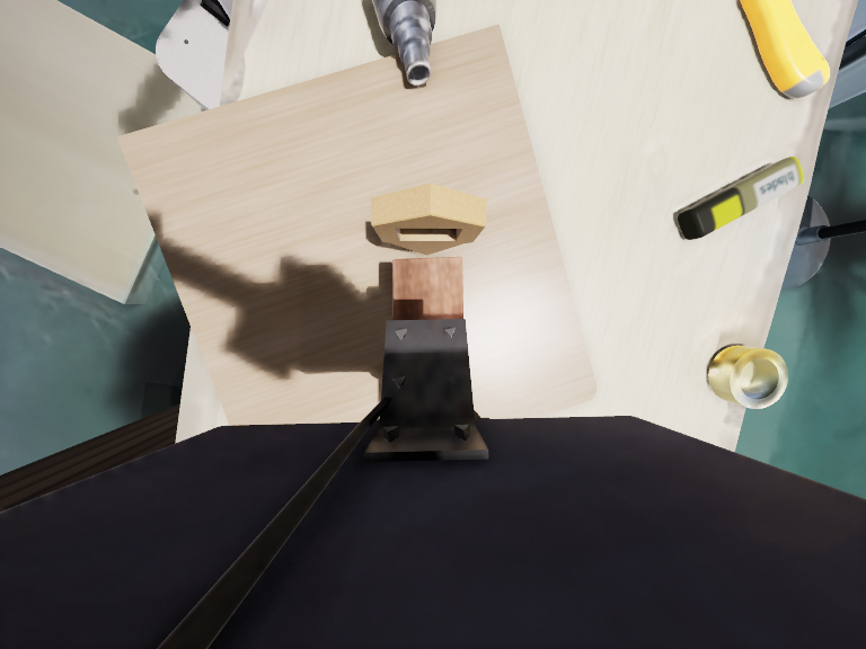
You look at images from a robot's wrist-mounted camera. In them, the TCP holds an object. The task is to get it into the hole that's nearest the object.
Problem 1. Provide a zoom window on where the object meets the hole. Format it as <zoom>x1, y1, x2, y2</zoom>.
<zoom>330, 170, 490, 330</zoom>
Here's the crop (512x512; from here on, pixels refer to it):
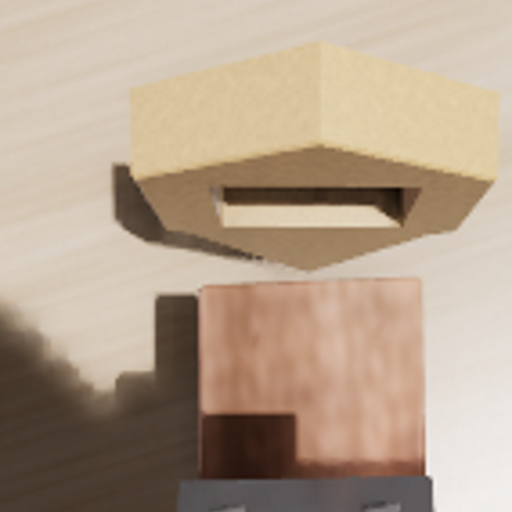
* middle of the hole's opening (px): (314, 208)
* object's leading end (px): (318, 301)
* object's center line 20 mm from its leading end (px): (319, 404)
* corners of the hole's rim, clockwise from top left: (208, 185), (422, 187), (402, 227), (222, 226)
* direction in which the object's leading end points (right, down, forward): [-0.01, -1.00, 0.04]
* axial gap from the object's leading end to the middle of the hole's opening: 21.1 mm
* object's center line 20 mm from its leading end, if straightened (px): (318, 405)
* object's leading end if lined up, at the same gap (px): (314, 311)
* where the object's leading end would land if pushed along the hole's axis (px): (317, 190)

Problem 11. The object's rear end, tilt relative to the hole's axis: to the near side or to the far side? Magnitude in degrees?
6 deg to the near side

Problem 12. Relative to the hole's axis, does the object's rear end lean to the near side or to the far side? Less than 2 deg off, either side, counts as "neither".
near side

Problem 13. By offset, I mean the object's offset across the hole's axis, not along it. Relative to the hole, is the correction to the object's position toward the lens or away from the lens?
Away from the lens

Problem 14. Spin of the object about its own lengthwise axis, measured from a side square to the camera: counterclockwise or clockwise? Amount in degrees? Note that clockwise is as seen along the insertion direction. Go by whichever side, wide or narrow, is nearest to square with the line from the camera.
6 deg counterclockwise

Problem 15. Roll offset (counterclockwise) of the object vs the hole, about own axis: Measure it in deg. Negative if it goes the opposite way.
+8
